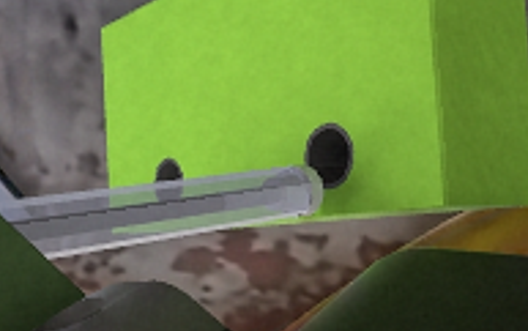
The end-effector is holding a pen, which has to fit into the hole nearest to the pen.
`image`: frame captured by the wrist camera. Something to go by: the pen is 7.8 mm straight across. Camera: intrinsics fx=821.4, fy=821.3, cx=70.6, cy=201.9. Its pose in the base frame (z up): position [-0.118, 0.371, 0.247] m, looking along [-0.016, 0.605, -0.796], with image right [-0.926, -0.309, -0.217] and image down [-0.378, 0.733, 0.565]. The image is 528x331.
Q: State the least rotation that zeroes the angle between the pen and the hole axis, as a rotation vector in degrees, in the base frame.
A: [0, 8, 0]
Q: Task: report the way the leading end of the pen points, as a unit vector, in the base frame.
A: [-0.74, -0.01, -0.68]
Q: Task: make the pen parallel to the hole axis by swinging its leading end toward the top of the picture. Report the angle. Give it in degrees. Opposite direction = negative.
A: -5
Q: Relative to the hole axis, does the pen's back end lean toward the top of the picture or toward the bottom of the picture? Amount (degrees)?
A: down, 5°
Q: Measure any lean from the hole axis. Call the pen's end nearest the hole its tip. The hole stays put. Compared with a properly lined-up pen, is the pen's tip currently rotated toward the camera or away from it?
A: The tip is rotated 6° away from the camera.
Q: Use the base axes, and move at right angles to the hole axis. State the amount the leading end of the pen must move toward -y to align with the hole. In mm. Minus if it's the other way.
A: 3.6
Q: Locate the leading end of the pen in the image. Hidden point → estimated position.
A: (305, 189)
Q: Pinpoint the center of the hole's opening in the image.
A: (328, 156)
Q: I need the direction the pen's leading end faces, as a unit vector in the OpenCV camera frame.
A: [0.83, -0.11, 0.55]
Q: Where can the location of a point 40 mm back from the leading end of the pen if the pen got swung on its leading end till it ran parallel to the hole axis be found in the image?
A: (72, 191)
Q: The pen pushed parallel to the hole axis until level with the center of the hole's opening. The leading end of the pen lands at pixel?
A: (329, 189)
